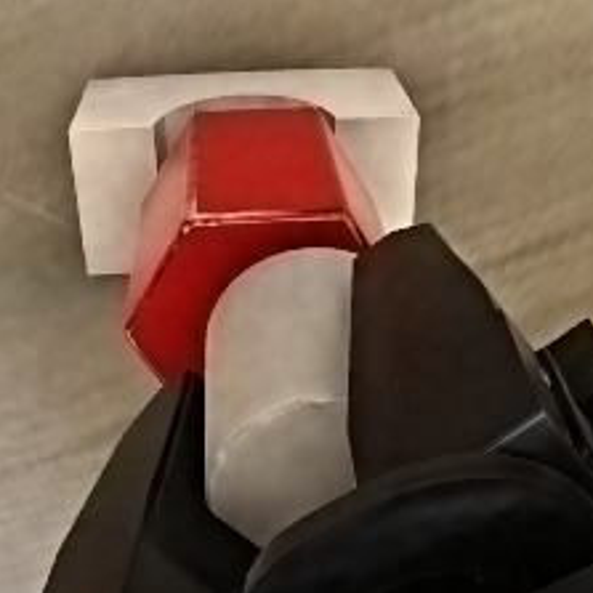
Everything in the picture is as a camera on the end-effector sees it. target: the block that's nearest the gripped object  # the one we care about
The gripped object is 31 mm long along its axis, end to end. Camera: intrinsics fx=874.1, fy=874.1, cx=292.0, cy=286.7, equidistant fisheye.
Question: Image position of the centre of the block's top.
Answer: [269, 333]
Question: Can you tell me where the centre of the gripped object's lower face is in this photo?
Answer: [311, 337]
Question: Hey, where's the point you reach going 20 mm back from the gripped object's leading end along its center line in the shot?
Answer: [327, 432]
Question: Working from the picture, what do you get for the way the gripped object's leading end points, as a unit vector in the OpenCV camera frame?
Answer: [-0.07, -0.52, 0.85]
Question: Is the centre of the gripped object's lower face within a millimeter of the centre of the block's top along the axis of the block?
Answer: No
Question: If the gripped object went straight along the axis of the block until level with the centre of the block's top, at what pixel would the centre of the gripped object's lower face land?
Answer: [309, 325]
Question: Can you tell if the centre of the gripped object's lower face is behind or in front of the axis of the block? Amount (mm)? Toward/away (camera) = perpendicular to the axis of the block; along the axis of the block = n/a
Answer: 0.5 mm in front
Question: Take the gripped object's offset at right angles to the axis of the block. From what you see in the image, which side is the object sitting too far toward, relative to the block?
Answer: The right
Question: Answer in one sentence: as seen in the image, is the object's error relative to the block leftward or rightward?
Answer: Its error is rightward.
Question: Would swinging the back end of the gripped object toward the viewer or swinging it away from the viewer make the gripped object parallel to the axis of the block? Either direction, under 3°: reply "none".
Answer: none
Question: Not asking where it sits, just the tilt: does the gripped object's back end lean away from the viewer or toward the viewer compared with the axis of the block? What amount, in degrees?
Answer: 0°
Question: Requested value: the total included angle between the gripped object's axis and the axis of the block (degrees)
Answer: 0
